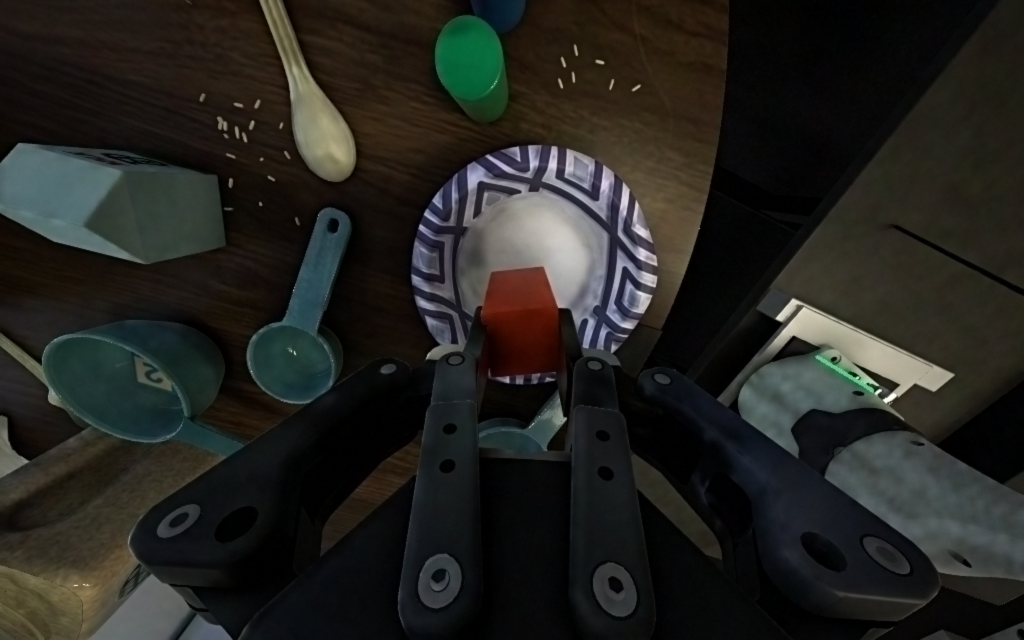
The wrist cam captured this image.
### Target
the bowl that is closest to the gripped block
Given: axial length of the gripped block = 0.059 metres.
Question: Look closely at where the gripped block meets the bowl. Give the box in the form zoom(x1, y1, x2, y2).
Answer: zoom(370, 20, 780, 430)
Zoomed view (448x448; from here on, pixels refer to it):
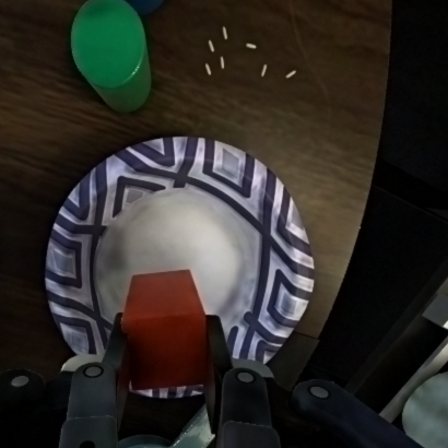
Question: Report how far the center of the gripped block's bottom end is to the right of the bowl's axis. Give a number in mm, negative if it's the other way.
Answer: -7
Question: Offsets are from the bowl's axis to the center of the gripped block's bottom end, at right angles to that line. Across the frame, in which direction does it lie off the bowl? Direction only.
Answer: left
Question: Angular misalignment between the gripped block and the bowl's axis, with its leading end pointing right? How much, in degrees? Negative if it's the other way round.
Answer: -1
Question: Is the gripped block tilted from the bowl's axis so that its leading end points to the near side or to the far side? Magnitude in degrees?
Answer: 0°
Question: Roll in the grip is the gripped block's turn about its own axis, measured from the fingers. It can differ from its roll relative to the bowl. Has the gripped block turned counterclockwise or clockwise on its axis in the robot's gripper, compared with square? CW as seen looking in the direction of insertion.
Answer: counterclockwise
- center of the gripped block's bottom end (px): (163, 299)
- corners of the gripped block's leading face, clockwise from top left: (131, 274), (190, 268), (194, 322), (139, 328)
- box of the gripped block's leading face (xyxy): [131, 268, 194, 328]
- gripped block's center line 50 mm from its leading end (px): (166, 342)
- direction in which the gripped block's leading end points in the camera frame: [0.00, -0.41, 0.91]
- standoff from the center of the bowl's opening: 20 mm
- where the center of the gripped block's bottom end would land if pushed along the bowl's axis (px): (163, 287)
